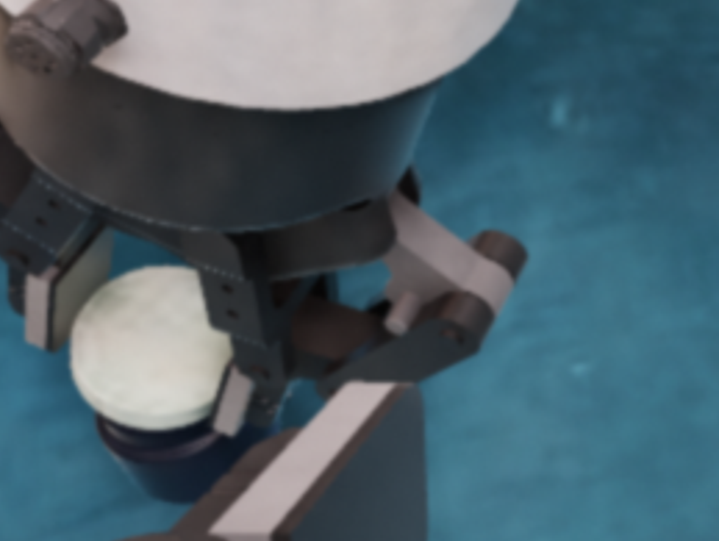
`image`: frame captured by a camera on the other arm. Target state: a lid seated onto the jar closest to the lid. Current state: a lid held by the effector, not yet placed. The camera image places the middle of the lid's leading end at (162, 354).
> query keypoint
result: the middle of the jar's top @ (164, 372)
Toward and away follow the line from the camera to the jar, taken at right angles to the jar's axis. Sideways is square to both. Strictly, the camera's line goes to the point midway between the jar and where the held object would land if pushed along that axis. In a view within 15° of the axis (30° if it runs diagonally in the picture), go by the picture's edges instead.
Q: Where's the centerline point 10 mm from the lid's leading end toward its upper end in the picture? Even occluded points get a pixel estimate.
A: (164, 338)
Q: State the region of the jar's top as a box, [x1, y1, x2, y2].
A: [91, 317, 235, 431]
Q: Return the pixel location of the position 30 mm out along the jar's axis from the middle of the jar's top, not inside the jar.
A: (121, 304)
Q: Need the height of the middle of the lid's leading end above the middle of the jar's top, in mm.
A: 9.8 mm
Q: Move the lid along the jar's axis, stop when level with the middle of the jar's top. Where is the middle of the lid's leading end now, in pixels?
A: (175, 375)
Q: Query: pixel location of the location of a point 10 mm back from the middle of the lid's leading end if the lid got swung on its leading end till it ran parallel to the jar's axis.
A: (148, 331)
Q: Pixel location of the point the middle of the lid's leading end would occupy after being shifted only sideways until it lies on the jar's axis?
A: (150, 351)
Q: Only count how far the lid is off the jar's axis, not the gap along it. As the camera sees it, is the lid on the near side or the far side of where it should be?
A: the near side
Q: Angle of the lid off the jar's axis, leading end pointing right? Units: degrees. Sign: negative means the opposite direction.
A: -13
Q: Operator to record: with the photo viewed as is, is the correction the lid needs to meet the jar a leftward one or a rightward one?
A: Leftward
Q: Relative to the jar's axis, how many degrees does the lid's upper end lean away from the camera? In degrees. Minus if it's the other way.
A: -21
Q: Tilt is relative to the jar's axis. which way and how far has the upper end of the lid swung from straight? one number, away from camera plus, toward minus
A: -21°
